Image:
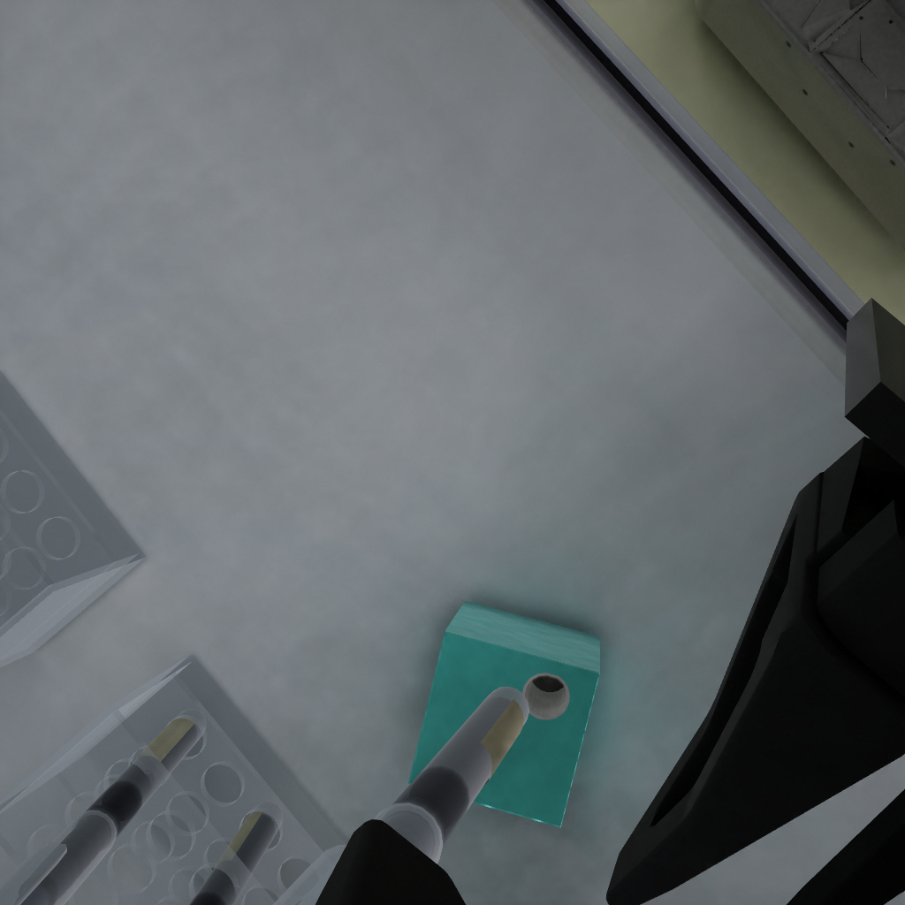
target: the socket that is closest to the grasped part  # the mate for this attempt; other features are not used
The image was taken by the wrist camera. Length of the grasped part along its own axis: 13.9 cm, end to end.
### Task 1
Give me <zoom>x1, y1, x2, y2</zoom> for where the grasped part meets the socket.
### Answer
<zoom>400, 570, 650, 820</zoom>
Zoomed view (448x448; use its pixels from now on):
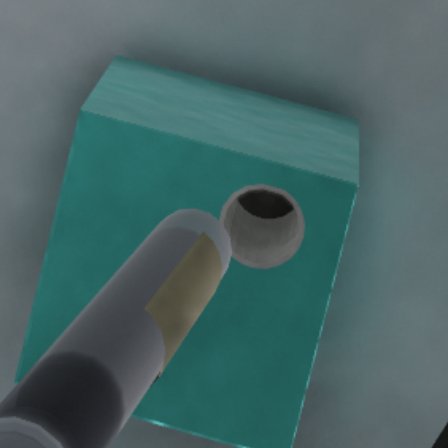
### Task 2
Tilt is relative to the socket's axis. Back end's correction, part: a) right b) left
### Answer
a
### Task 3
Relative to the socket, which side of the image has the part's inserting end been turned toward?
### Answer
Right
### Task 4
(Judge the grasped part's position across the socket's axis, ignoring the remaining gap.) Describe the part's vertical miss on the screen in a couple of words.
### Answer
Too far up
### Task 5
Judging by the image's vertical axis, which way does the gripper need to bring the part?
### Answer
Down
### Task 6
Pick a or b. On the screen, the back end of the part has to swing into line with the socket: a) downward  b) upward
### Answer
a
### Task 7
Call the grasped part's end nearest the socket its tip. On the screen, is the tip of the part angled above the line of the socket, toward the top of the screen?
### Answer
No
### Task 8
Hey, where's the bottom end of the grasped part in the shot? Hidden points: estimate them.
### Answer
[196, 243]
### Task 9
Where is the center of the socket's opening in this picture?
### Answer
[260, 225]
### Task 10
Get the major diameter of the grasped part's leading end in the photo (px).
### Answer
76 px
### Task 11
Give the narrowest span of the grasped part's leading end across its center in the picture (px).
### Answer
71 px
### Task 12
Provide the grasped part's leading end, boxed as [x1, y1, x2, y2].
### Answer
[159, 206, 232, 280]
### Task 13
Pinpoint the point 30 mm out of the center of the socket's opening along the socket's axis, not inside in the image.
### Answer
[249, 289]
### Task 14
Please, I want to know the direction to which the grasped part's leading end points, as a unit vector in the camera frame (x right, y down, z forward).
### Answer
[0.23, -0.01, 0.97]
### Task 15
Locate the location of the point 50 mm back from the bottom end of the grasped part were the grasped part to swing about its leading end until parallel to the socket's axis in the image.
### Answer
[153, 388]
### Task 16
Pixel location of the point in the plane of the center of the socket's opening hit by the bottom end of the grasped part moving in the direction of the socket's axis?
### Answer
[219, 164]
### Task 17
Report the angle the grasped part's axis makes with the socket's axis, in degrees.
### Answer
6°
